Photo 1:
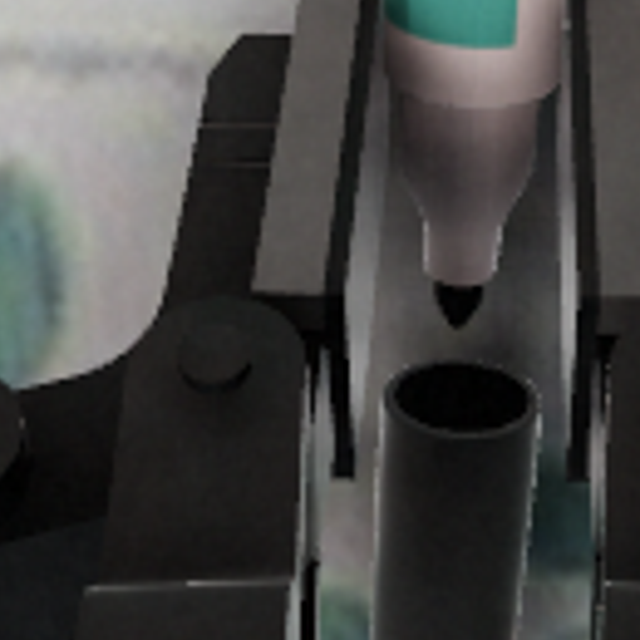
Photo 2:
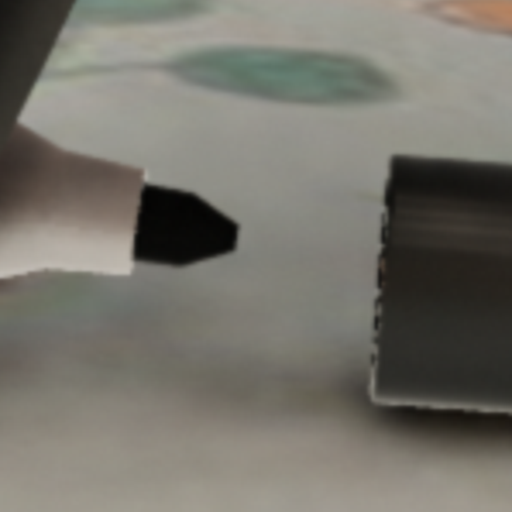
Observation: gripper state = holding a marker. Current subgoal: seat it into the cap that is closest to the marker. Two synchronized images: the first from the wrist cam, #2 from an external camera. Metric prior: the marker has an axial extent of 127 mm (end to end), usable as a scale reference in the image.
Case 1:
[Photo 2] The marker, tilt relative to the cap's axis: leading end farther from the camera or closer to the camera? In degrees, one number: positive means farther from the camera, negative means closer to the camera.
2
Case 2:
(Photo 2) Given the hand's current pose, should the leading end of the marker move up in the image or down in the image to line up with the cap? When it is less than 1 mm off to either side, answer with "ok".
down
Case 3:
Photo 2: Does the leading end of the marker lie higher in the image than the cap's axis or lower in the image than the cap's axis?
higher
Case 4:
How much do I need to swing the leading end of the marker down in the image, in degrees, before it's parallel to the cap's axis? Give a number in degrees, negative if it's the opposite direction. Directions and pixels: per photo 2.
-5
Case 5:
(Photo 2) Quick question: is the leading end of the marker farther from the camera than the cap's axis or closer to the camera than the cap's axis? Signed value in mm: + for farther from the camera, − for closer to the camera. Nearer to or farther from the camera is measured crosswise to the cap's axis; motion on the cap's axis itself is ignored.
-1.6
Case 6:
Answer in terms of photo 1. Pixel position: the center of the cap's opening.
[461, 396]
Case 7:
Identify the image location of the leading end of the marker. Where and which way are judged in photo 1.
[456, 324]
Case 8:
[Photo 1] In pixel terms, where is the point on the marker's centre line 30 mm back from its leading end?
[474, 30]
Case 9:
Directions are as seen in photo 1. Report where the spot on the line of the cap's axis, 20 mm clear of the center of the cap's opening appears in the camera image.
[476, 204]
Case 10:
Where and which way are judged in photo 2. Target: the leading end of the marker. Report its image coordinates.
[237, 237]
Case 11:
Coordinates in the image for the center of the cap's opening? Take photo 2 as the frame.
[379, 278]
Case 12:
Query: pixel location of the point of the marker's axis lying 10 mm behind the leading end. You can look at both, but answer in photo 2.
[71, 211]
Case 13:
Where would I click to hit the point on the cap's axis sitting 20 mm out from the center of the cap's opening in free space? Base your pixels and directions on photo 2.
[51, 253]
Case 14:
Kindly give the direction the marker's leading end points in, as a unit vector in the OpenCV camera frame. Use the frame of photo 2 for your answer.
[0.98, 0.16, 0.09]
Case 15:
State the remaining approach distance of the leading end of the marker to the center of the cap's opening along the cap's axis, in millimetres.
8.8 mm
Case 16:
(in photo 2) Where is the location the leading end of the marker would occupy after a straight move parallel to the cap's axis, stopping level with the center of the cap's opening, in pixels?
[382, 249]
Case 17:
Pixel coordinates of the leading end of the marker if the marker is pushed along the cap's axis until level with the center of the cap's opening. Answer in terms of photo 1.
[450, 407]
